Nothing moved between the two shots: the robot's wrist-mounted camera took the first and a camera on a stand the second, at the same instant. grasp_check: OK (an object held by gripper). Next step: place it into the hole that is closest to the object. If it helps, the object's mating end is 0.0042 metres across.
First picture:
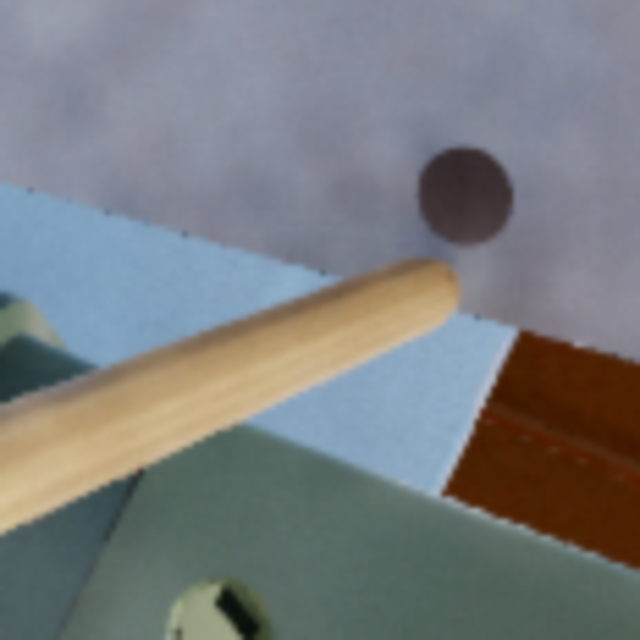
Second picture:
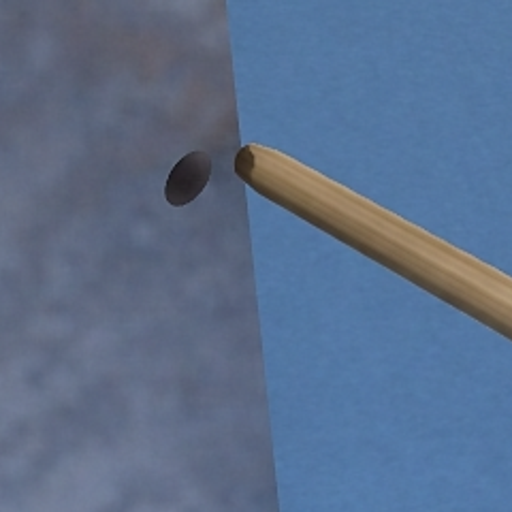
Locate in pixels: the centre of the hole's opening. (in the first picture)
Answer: (464, 196)
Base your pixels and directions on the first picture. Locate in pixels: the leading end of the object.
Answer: (436, 286)
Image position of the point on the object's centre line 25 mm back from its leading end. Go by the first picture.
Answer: (272, 354)
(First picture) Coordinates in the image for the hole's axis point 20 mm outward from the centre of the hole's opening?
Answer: (332, 209)
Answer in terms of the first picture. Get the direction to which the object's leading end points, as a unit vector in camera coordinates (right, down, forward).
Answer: [0.50, 0.00, 0.86]
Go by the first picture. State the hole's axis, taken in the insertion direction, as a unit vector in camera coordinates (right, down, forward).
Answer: [0.51, 0.08, 0.85]
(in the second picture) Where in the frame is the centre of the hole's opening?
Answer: (188, 178)
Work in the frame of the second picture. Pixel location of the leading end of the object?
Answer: (241, 157)
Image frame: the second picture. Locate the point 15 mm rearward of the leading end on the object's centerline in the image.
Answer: (382, 236)
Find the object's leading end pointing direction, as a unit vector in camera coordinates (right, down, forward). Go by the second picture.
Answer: [-0.79, -0.49, 0.36]
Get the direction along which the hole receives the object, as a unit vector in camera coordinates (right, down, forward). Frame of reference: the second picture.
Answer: [-0.74, -0.56, 0.37]
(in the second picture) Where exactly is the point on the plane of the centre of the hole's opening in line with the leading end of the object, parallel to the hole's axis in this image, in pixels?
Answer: (231, 149)
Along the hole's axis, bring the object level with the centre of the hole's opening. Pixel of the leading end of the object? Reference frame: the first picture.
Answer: (443, 285)
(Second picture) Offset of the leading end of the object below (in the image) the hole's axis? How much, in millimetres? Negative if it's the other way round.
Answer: -4
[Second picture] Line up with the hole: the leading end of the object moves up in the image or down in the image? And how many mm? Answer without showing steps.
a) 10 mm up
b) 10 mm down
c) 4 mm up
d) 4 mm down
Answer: d
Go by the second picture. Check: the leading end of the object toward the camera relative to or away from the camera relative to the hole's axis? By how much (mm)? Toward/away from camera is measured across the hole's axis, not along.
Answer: Away, 3 mm
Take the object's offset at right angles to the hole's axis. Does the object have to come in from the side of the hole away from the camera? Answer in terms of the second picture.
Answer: Yes
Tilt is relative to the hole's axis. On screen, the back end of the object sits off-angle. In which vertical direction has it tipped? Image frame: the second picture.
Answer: Up
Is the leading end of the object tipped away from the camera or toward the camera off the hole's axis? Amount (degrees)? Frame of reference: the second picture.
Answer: Toward, 1°
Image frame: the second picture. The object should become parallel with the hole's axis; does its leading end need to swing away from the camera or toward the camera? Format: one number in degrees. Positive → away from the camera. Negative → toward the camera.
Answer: 1
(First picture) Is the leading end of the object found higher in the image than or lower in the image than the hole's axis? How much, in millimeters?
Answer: Lower, 4 mm
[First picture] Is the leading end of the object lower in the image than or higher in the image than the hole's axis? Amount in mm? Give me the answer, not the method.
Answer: Lower, 4 mm
